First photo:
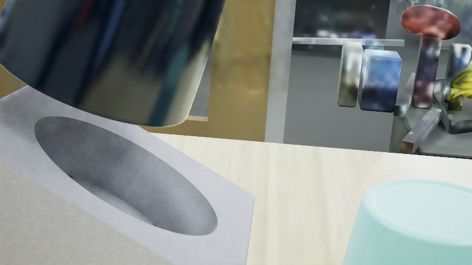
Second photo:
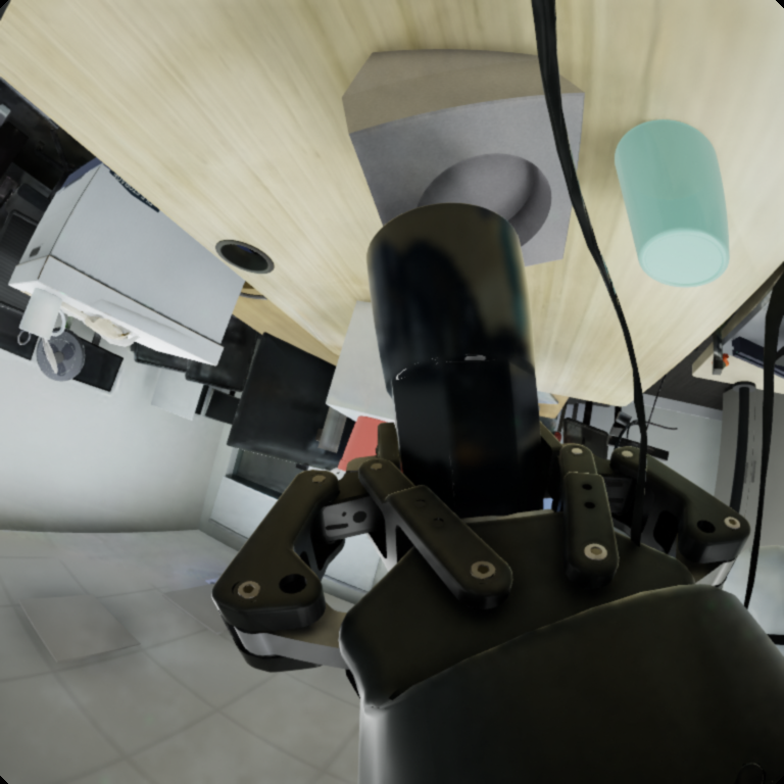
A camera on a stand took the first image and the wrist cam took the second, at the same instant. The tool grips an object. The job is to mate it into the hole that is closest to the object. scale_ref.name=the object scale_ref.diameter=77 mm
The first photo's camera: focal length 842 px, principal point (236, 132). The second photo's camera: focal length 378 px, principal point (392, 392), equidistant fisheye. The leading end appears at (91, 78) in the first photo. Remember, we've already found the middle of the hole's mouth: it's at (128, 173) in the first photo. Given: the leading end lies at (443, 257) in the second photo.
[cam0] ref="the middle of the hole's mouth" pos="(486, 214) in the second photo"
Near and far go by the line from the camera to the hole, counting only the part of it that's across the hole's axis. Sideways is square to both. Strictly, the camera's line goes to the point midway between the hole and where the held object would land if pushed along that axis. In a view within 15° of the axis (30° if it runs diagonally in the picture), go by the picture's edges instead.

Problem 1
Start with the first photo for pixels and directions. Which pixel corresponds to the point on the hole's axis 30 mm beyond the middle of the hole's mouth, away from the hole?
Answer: (168, 107)
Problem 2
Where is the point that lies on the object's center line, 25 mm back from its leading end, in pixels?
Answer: (114, 16)
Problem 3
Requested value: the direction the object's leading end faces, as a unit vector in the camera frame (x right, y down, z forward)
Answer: [-0.39, 0.87, 0.29]
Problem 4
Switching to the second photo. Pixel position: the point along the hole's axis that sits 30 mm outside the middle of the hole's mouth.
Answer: (504, 251)
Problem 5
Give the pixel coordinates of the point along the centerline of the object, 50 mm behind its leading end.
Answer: (456, 346)
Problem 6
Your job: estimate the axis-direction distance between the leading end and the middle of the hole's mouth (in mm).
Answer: 24.3 mm
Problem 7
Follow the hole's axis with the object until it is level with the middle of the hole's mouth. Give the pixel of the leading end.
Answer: (432, 226)
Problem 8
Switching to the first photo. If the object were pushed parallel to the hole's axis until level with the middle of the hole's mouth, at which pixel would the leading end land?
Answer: (60, 132)
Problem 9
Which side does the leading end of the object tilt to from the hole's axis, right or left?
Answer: right
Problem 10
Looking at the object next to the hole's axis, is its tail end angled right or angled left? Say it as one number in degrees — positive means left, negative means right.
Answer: 8.0
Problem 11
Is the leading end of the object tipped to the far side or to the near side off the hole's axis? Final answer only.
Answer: far side
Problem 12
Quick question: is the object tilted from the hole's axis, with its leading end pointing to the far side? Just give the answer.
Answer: yes
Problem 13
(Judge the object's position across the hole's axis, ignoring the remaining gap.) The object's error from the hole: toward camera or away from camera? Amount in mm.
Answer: Away from camera, 2.3 mm.
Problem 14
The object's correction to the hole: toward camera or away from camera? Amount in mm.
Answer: Toward camera, 2.3 mm.
